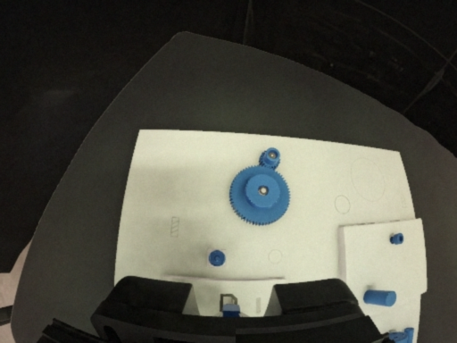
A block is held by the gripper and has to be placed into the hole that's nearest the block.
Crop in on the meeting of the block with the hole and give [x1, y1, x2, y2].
[180, 243, 280, 343]
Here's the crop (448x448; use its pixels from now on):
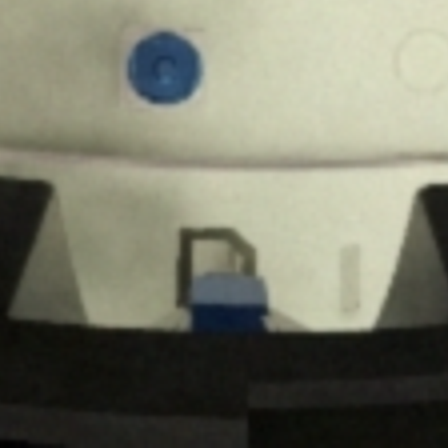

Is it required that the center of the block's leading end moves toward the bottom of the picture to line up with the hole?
no

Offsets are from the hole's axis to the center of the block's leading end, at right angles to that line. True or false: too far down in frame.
True

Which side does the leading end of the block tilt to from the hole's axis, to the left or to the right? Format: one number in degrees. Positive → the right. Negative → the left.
5

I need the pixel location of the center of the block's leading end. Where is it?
[225, 313]

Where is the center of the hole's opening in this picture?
[216, 283]

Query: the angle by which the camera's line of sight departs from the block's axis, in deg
19

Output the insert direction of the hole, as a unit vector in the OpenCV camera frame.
[-0.07, 0.41, 0.91]

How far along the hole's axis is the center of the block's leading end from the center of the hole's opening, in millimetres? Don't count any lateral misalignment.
Can't tell exactly from nearly end-on: about 5 to 25 mm. A side view would settle it.

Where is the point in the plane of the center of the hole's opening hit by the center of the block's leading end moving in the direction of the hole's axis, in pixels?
[218, 293]

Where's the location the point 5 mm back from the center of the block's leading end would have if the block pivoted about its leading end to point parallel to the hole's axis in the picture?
[228, 319]

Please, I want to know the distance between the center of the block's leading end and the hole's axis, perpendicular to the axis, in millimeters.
2.2
